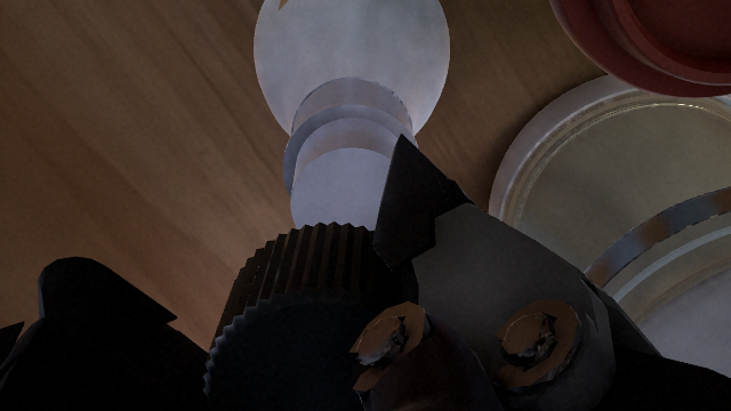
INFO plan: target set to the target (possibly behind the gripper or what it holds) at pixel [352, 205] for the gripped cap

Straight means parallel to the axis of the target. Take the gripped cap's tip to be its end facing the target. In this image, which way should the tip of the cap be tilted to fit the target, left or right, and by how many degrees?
Left, 3 degrees
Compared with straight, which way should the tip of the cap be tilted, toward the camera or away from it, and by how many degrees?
Toward the camera, 2°
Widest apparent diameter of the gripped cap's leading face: 212 px
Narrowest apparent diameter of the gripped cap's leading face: 181 px
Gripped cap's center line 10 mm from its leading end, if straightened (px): [333, 359]
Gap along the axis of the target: 51.4 mm
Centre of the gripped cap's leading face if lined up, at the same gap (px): [352, 355]
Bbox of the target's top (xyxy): [290, 147, 414, 258]
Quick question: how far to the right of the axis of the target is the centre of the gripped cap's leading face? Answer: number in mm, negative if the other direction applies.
-2.8
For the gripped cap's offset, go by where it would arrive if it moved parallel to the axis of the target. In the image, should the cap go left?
No
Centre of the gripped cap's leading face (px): [334, 317]
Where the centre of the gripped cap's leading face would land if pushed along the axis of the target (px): [339, 175]
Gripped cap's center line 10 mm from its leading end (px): [330, 356]
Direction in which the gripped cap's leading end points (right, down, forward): [0.03, -0.40, 0.91]
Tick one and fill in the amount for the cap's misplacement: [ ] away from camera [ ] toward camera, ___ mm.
Toward camera, 6.9 mm
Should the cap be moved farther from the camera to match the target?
Yes
